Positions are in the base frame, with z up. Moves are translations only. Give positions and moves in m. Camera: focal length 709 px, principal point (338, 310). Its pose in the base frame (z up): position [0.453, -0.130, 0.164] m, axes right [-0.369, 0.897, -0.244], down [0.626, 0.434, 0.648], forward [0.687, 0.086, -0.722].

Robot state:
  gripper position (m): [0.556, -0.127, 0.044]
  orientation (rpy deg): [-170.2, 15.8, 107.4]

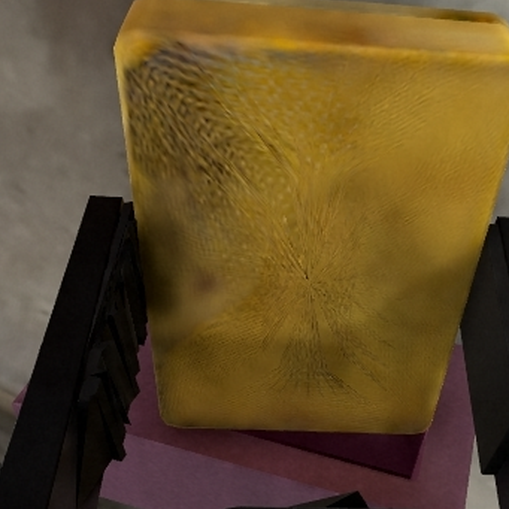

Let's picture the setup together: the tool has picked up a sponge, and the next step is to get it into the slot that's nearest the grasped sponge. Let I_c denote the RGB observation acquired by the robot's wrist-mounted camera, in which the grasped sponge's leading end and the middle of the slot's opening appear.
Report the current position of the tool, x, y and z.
[0.556, -0.127, 0.044]
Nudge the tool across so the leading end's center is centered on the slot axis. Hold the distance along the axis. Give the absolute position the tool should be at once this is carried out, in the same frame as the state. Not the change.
[0.556, -0.126, 0.047]
